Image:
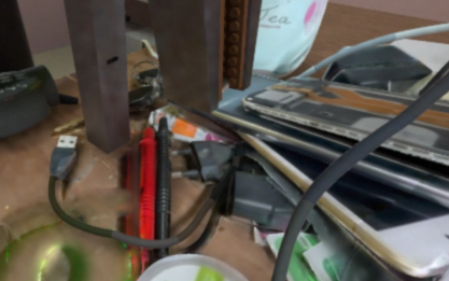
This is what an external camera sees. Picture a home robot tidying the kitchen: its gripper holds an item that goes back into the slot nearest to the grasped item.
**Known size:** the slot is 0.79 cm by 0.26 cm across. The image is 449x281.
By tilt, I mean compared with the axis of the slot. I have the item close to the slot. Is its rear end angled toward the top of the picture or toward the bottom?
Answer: Top

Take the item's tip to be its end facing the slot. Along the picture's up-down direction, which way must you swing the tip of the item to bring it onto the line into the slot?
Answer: Upward

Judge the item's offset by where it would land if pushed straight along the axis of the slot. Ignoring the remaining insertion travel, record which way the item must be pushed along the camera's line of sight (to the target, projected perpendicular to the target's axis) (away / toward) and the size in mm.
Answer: Away, 2.8 mm

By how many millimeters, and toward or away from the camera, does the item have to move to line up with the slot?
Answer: 2.8 mm away from the camera.

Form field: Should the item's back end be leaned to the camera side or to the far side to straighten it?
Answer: The back end should be leaned 8° to the far side.
